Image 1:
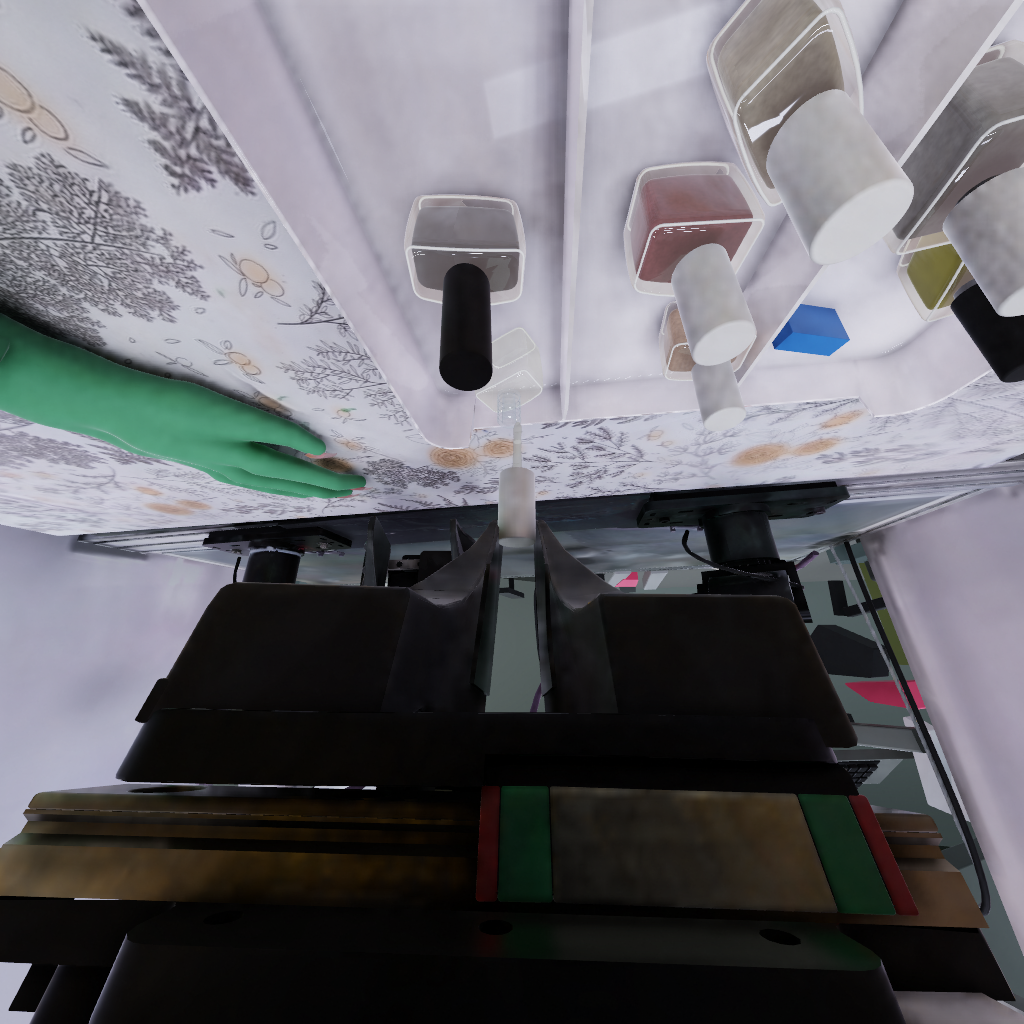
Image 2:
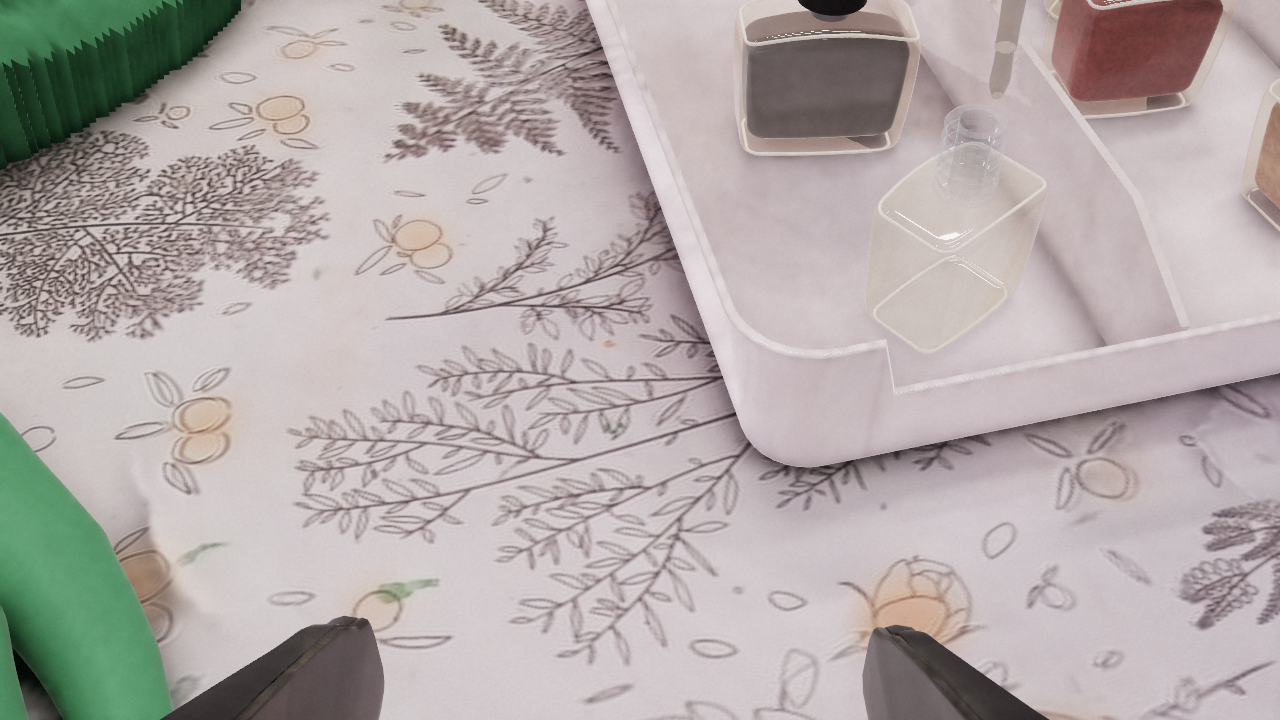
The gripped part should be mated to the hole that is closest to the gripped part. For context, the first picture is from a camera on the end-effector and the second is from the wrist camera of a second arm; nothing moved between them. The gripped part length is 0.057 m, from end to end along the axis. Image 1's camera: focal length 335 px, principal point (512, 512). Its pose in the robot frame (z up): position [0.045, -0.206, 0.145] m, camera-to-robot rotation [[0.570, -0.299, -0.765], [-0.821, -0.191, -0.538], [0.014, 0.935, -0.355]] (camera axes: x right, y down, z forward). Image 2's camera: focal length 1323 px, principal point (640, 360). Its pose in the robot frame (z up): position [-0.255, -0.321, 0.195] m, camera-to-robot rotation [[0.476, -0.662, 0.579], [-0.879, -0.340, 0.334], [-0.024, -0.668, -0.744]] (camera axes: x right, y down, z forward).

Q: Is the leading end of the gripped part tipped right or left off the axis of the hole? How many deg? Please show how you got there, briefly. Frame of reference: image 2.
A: Leading end at (997, 95)
10 mm back along its center line: (1005, 47)
If it were straight, that would be at (1007, 47)
The difference has a component of 1.7 px left
At about 6.02 px/mm, that's 1.7 / 6.02 = 0.3 mm
Its tail end leans asin(0.3 / 10) = 2° that way, so its leading end points right
So: 2 degrees right

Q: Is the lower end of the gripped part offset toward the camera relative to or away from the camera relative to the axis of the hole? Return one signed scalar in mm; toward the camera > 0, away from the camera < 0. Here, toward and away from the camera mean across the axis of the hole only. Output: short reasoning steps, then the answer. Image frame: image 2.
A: Image 2: leading end at (997, 95), hole at (978, 121)
Image 1: leading end at (517, 423), hole at (509, 422)
Let g be the gap along the axis, d the offset away from image 2's camera, and s the offset to the right in image 2
s ≈ 2.3 mm
In image 2 it looks 4.9 mm out along the axis: 0.8 g + 0.6 d = 4.9
In image 1 it looks 0.5 mm out along the axis: 0.81 g - 0.54 d + 0.23 s = 0.5
Solving: g = 2.9 mm, d = 4.3 mm
So: -4.3

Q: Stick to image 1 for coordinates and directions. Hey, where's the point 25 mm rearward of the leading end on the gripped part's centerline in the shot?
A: (517, 471)

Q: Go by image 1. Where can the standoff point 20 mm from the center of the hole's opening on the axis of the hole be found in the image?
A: (509, 459)

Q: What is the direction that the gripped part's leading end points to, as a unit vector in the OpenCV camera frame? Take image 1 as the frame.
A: [0.01, -0.93, 0.36]

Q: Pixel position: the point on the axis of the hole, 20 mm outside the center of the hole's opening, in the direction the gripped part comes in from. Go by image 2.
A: (998, 23)

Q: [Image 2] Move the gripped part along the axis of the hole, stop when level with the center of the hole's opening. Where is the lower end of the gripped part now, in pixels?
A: (994, 108)

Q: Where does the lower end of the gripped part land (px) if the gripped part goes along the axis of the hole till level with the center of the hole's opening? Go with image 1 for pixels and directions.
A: (517, 418)

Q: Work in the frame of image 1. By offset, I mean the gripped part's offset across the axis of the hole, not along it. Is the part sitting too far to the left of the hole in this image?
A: No

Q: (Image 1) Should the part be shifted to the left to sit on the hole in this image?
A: Yes
